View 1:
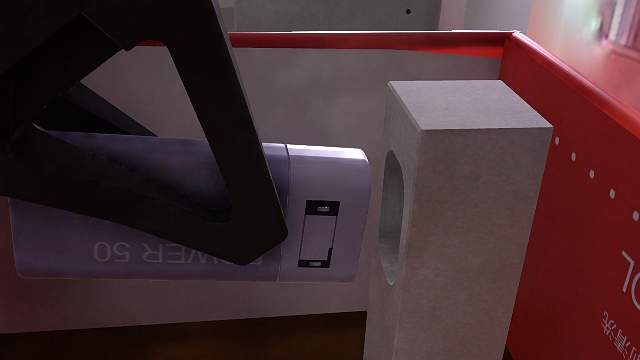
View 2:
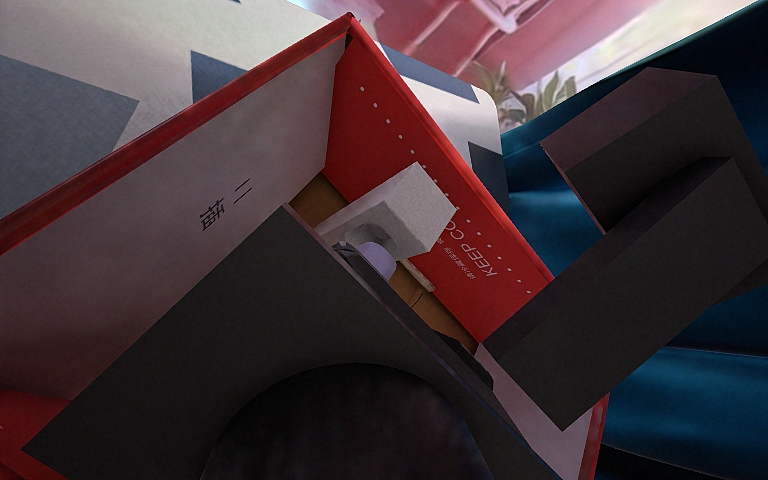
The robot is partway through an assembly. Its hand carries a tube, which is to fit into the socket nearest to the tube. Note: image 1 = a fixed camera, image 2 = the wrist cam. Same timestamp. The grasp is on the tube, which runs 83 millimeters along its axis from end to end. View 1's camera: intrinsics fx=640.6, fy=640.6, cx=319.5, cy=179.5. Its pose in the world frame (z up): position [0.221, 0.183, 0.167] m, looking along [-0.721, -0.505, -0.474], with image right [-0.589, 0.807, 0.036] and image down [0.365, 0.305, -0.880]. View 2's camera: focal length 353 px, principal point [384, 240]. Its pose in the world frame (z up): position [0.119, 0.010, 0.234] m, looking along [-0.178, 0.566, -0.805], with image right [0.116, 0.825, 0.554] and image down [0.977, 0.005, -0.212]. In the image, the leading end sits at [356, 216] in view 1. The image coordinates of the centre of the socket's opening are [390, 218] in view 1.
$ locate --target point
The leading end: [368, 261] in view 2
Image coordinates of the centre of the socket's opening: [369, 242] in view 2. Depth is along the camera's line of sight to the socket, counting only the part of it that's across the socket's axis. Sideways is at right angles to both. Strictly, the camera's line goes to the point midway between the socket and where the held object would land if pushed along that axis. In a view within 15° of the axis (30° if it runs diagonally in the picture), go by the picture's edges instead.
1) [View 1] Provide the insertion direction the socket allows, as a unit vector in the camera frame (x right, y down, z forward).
[0.99, -0.03, 0.13]
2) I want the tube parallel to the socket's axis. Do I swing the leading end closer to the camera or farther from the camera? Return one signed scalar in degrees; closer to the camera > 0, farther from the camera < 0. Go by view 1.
4
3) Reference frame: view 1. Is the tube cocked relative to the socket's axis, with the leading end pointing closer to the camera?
No
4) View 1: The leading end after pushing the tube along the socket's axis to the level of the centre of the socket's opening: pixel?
[395, 215]
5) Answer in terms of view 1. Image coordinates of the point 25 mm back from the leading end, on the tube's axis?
[262, 213]
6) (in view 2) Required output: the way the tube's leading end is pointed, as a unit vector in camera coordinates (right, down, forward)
[0.46, -0.66, 0.60]
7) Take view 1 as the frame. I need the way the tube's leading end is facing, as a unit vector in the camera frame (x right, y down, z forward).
[0.98, 0.05, 0.19]
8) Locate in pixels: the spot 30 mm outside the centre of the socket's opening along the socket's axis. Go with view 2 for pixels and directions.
[336, 282]
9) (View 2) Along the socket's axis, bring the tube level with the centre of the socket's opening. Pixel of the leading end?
[379, 247]
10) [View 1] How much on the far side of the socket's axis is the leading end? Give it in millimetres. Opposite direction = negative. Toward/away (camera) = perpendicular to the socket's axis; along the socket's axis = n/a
-6
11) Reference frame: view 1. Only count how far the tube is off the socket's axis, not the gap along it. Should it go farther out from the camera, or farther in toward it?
Farther out from the camera, 6 mm.
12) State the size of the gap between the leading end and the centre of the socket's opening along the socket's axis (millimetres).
11
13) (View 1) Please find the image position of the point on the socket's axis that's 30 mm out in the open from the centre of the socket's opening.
[281, 222]
